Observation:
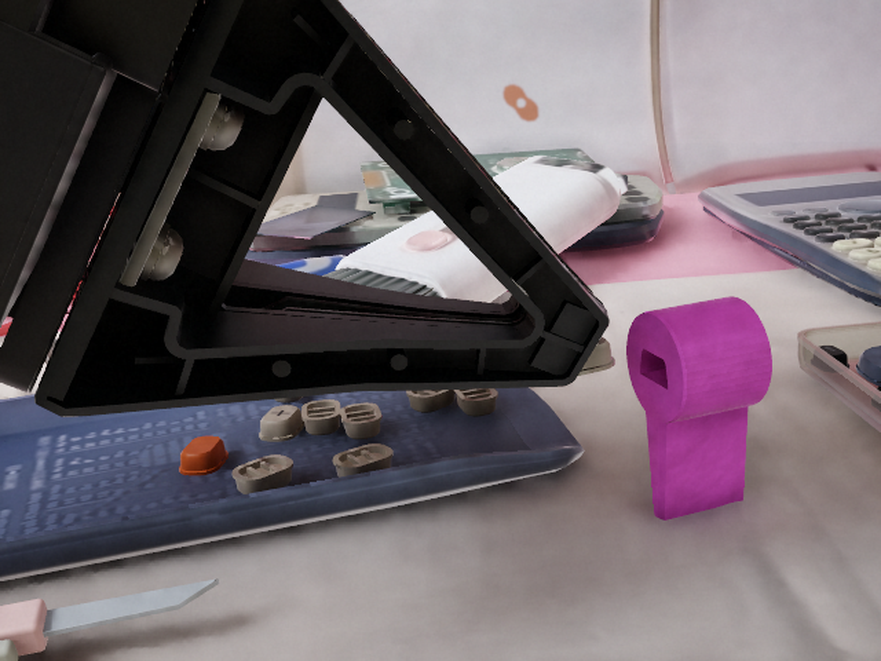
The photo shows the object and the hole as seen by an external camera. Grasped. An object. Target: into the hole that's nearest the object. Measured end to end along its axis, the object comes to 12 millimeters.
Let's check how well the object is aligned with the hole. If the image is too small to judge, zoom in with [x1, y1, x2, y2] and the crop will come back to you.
[550, 250, 710, 410]
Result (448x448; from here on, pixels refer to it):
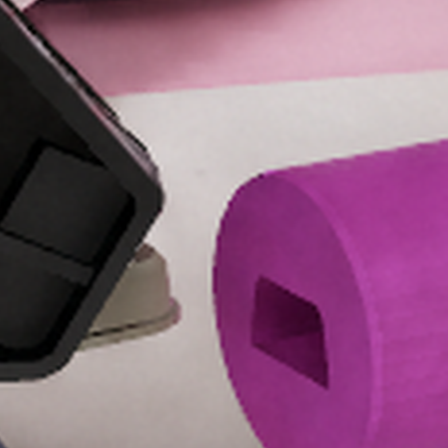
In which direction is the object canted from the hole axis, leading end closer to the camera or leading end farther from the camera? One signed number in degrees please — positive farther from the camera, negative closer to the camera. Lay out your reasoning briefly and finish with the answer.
If it were straight, the object would be seen about 64° from end-on
It's seen about 65° from end-on
Its back end leans 65 - 64 = 1° farther from the camera, so its leading end points closer to the camera
Answer: -1
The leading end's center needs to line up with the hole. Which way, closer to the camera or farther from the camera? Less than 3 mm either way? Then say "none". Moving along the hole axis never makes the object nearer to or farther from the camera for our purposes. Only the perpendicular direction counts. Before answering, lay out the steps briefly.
Leading end at (165, 271), hole at (288, 329)
Gap along the axis ≈ 6.2 mm
Pushed straight in, it lands at (256, 253)
Its miss has a component of 16.3 px farther from the camera
Scale that way ≈ 7.82 px/mm
Offset = 16.3 / 7.82 = 2.1 mm
Answer: none
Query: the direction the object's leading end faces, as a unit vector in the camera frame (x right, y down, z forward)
[0.94, -0.19, 0.28]
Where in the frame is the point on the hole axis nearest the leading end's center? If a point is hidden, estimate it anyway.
(196, 347)
